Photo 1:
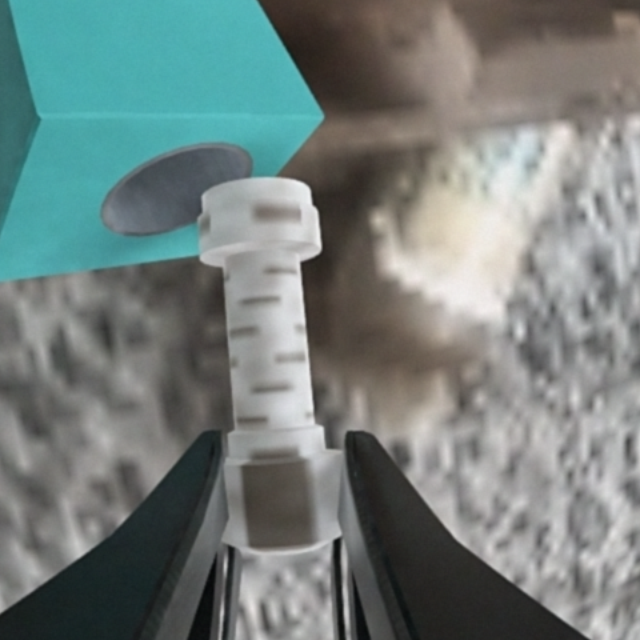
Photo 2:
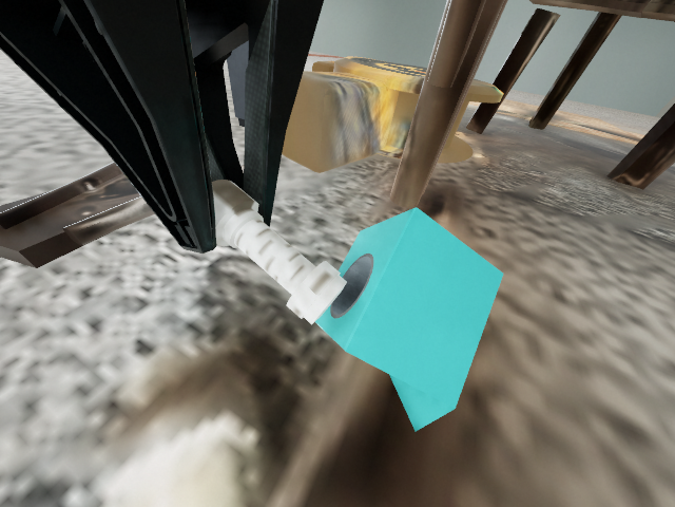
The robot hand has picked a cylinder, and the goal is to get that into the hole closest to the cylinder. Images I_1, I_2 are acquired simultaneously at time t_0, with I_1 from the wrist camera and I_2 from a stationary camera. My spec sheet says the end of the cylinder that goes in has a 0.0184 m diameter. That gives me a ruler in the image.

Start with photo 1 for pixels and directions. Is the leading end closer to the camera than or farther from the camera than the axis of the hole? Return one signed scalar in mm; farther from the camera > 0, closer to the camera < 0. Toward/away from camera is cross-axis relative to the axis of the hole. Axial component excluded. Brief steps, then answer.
Photo 1: leading end at [255, 192], hole at [178, 193]
Photo 2: leading end at [331, 303], hole at [350, 284]
Let g be the gap along the axis, d the offset away from photo 1's camera, and s the offset to the right in photo 1
s ≈ 11.1 mm
In photo 1 it looks 4.7 mm out along the axis: 0.89 g + 0.46 d - 0.03 s = 4.7
In photo 2 it looks 8.4 mm across the axis (down is positive): 0.74 d + 0.67 s = 8.4
Solving: g = 5.0 mm, d = 1.3 mm
=> 1.3
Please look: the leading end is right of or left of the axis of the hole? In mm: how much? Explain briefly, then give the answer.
Leading end at [255, 192], hole at [178, 193]
Gap along the axis ≈ 5.0 mm
Pushed straight in, it lands at [243, 167]
Its miss has a component of 70.0 px right
Scale that way ≈ 6.3 px/mm
Offset = 70.0 / 6.3 = 11.1 mm
=> Right, 11.1 mm
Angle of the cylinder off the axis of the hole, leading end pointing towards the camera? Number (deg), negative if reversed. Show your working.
If it were straight, the cylinder would be seen about 65° from end-on
It's seen about 72° from end-on
Its rear end leans 72 - 65 = 7° farther from the camera, so its leading end points closer to the camera
=> 7
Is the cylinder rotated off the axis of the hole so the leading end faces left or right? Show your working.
Leading end at [255, 192]
50 mm back along its center line: [283, 519]
If it were straight, that would be at [403, 491]
The difference has a component of 122.1 px left
At about 7.09 px/mm, that's 122.1 / 7.09 = 17.2 mm
Its rear end leans asin(17.2 / 50) = 20° that way, so its leading end points right
=> Right
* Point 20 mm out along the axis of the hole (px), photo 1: [226, 305]
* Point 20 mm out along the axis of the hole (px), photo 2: [302, 254]
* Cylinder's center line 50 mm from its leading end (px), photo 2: [219, 207]
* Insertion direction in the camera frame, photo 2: [0.82, 0.52, 0.22]
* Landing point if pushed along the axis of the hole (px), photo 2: [343, 311]
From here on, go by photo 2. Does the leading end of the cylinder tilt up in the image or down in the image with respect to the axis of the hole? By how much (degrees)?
Down, 10°
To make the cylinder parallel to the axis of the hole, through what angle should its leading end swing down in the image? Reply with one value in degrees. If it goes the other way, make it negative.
-10
